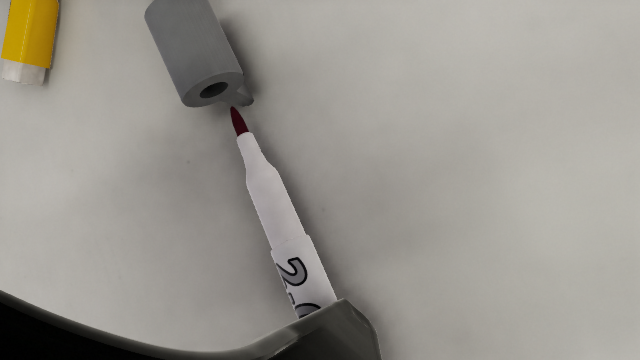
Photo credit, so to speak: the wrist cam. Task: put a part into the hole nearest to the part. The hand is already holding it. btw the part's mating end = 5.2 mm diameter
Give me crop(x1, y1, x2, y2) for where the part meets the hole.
crop(120, 20, 300, 200)
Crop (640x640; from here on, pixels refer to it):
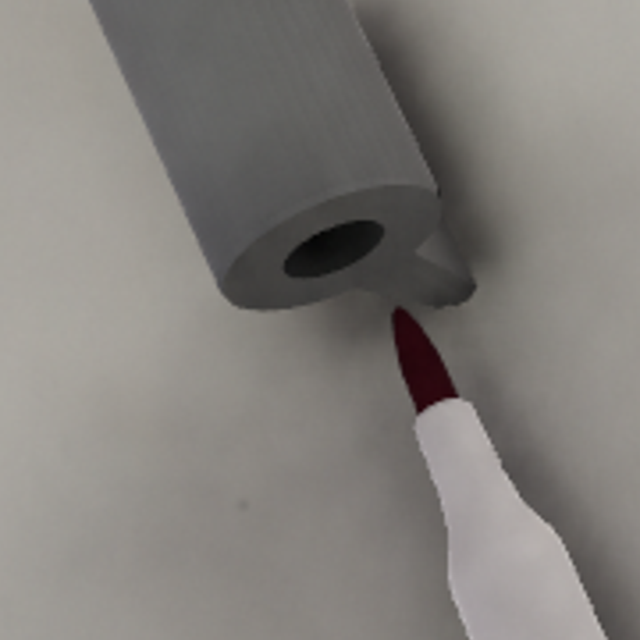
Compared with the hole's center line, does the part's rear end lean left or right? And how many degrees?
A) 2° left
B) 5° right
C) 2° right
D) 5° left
A
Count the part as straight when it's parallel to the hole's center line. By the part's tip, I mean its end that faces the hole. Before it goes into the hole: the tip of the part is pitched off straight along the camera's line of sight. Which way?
Away from the lens
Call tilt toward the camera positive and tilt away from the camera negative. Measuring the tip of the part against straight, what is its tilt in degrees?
-4°
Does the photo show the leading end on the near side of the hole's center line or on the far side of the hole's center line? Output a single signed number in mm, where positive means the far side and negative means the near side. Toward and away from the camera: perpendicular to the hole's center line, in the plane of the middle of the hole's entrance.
+1
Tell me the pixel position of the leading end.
(396, 307)
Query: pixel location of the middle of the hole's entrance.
(334, 249)
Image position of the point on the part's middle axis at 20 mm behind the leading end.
(496, 541)
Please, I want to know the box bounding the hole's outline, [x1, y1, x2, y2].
[283, 220, 384, 278]
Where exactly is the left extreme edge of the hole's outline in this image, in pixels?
(283, 272)
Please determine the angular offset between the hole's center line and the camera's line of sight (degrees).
68°
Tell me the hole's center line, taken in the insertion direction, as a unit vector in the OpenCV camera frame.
[-0.43, -0.88, 0.18]
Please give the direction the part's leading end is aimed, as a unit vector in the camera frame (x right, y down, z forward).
[-0.40, -0.88, 0.25]
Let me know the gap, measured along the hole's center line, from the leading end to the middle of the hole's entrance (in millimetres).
6 mm
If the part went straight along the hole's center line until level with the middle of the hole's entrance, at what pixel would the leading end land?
(365, 239)
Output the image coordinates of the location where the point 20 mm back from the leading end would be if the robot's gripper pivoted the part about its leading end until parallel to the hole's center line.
(506, 542)
